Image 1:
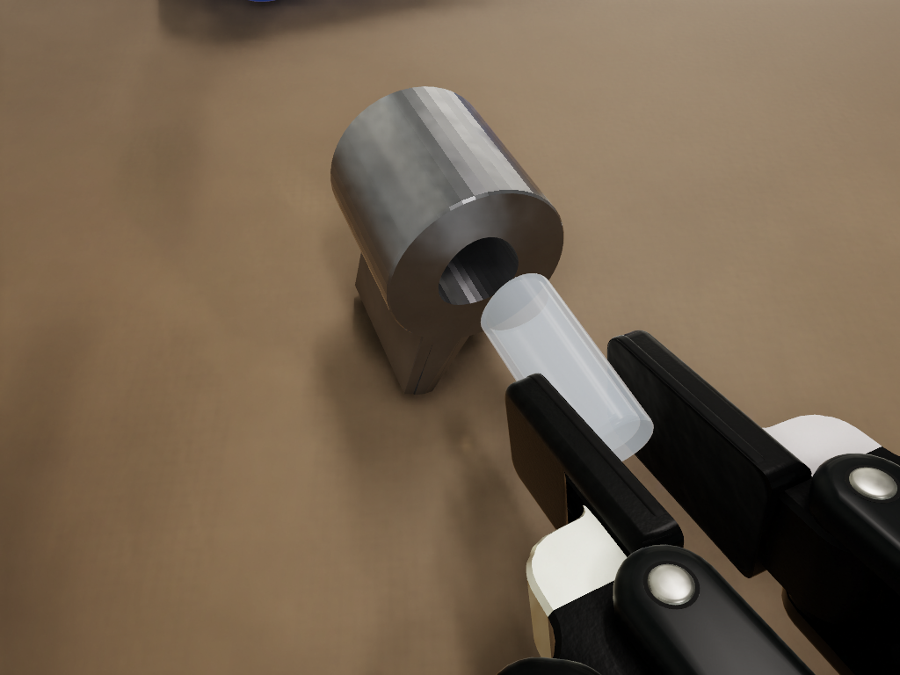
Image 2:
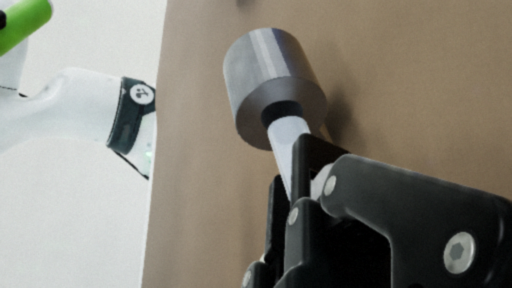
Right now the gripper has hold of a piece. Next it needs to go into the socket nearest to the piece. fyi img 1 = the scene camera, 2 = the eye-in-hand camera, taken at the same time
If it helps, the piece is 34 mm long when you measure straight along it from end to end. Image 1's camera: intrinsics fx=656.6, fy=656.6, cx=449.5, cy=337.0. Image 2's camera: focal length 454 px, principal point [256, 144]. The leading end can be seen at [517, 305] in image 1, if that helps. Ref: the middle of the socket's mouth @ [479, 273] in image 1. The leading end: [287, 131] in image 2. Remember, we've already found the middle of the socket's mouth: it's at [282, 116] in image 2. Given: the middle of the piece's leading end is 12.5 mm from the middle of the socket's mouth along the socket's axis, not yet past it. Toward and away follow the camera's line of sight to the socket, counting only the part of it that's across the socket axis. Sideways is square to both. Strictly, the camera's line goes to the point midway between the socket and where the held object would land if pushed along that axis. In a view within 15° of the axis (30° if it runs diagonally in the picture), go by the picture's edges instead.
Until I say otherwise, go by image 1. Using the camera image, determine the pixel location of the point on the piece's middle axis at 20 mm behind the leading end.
[571, 382]
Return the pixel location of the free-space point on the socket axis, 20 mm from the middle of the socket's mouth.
[523, 343]
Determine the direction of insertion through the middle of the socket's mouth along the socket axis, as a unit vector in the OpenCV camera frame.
[-0.39, -0.71, 0.58]
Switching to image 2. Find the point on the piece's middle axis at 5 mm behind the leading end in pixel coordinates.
[290, 139]
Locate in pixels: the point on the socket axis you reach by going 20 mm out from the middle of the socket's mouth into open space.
[293, 149]
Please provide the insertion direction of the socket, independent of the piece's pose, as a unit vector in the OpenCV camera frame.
[-0.18, -0.67, 0.72]
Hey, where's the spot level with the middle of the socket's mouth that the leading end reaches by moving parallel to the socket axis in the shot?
[280, 111]
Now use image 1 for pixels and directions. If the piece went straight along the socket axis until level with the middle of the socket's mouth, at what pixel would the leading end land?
[489, 262]
